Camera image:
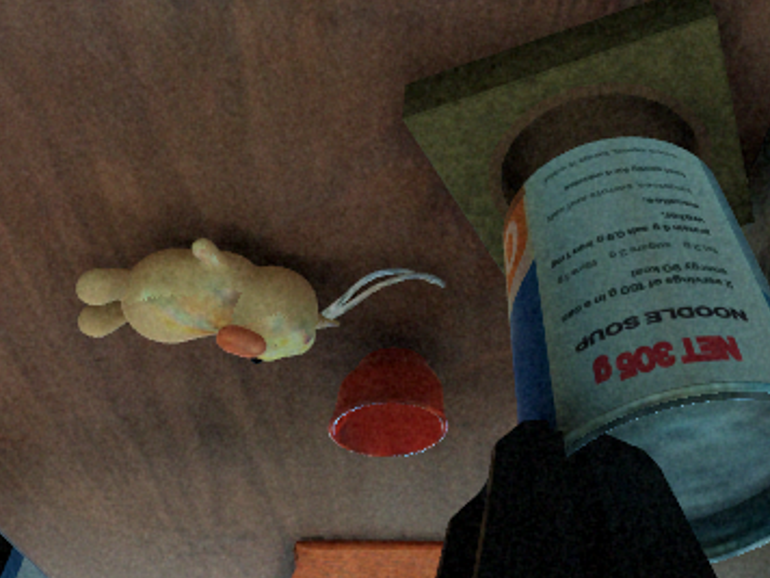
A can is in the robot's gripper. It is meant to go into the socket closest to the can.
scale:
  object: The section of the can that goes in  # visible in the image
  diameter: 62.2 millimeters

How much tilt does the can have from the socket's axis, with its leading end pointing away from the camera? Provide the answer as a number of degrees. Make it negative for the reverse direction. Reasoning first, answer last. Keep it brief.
If it were straight, the can would be seen about 48° from end-on
It's seen about 42° from end-on
Its tail end leans 48 - 42 = 6° towards the camera, so its leading end points away from the camera
Answer: 6
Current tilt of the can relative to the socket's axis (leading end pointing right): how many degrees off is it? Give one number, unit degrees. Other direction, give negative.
-2
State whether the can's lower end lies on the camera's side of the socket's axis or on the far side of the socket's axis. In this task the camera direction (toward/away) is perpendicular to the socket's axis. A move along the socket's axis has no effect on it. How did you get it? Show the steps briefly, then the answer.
Leading end at (615, 230), socket at (601, 176)
Gap along the axis ≈ 28.6 mm
Pushed straight in, it lands at (601, 162)
Its miss has a component of 13.5 px towards the camera
Scale that way ≈ 2.37 px/mm
Offset = 13.5 / 2.37 = 5.7 mm
Answer: Camera's side
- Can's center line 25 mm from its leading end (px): (633, 295)
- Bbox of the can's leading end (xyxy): [503, 136, 723, 308]
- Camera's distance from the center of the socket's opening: 21.7 cm
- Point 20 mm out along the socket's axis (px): (611, 222)
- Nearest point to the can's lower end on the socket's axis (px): (615, 244)
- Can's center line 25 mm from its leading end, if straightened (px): (630, 302)
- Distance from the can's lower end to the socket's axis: 5.7 mm
